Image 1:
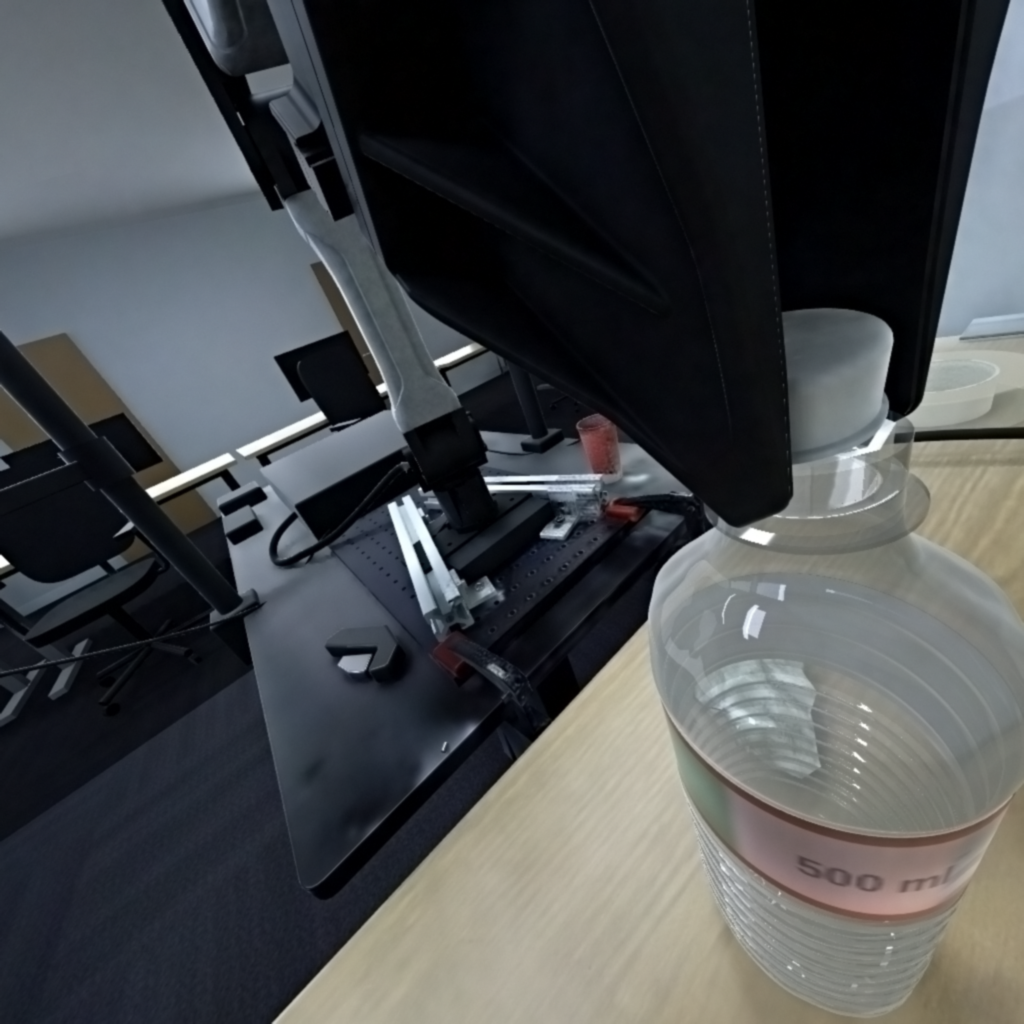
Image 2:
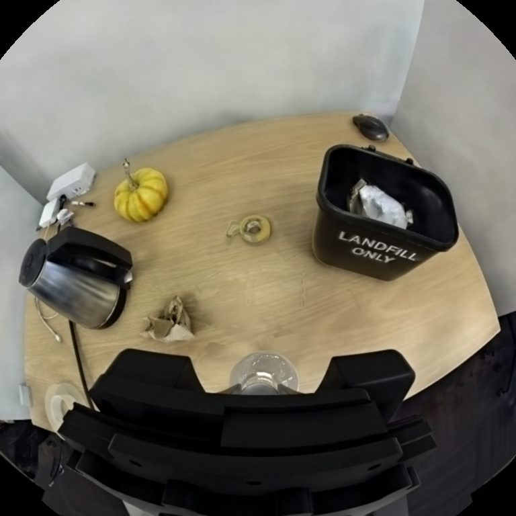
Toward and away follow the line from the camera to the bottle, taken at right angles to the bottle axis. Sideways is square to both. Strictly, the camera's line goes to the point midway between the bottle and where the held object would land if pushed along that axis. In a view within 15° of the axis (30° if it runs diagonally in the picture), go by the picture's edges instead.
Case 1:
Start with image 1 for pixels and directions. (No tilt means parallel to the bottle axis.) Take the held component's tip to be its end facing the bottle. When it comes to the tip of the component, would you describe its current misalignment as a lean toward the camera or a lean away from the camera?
Away
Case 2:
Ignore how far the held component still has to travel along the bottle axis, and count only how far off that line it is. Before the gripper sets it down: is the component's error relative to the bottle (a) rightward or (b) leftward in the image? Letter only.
b
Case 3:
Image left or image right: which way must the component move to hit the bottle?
Image right
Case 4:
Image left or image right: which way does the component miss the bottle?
Image left
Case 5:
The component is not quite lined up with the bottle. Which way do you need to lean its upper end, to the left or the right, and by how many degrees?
To the left, 4°
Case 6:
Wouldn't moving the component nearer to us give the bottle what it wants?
Yes
